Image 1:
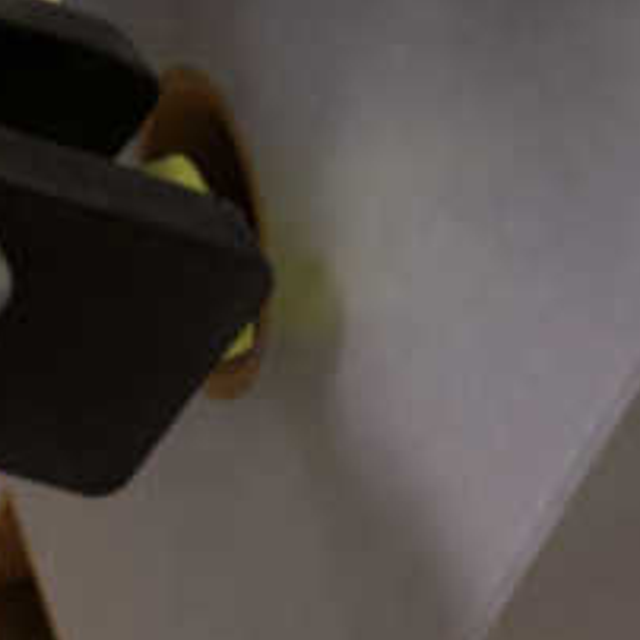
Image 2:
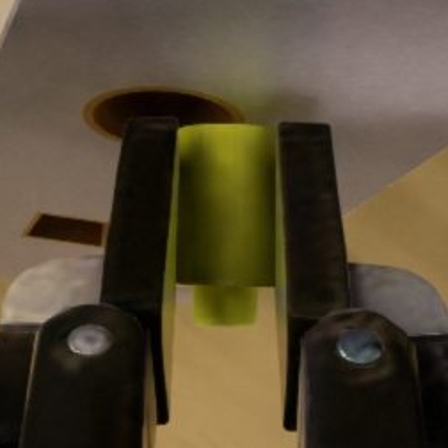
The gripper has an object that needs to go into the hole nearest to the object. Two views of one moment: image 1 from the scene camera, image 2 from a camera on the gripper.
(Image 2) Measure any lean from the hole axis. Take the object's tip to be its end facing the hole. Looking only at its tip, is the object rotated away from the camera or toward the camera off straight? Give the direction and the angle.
Toward the camera, 14.2°

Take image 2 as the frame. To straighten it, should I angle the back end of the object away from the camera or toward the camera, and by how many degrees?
Toward the camera, 14.2 degrees

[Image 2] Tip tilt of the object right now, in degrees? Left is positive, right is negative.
+2.1°

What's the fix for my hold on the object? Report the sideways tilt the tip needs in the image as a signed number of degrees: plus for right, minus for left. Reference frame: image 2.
2.1°

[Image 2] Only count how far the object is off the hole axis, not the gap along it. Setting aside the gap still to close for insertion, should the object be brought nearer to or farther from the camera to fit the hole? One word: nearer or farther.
farther

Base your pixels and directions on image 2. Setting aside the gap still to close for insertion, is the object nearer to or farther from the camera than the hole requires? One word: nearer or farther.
nearer

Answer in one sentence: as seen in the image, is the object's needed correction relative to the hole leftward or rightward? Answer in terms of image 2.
Its needed correction is leftward.
